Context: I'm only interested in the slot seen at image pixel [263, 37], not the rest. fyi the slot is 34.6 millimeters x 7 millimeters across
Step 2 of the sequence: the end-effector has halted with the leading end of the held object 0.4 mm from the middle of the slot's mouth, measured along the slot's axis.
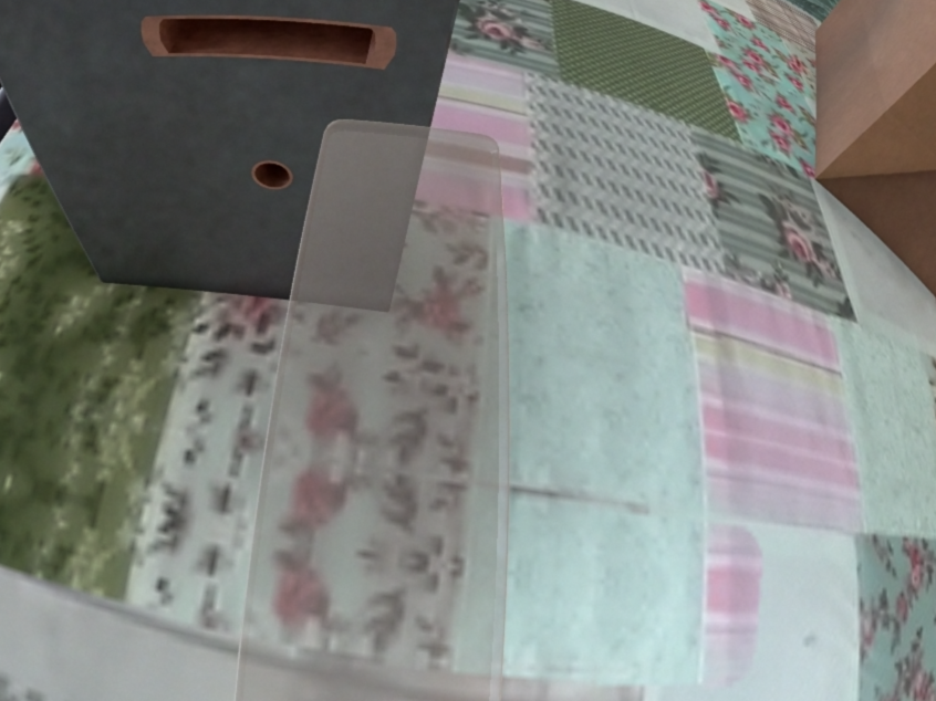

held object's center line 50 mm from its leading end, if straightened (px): (386,393)
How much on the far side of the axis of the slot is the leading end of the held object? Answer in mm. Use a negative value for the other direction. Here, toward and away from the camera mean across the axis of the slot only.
12.2
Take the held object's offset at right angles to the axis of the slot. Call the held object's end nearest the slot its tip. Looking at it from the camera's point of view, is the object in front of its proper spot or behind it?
behind
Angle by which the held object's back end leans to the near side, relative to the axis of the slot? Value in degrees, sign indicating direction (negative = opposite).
-1
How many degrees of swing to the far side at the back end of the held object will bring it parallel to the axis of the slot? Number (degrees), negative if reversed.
-1
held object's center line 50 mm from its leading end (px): (393,396)
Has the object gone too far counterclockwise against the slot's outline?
Yes
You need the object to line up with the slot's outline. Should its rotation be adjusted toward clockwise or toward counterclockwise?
It should be adjusted toward clockwise.
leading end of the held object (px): (413,128)
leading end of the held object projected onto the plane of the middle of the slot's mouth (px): (413,126)
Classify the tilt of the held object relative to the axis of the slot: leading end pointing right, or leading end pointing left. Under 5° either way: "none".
none
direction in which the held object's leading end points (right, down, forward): [0.08, -0.94, 0.34]
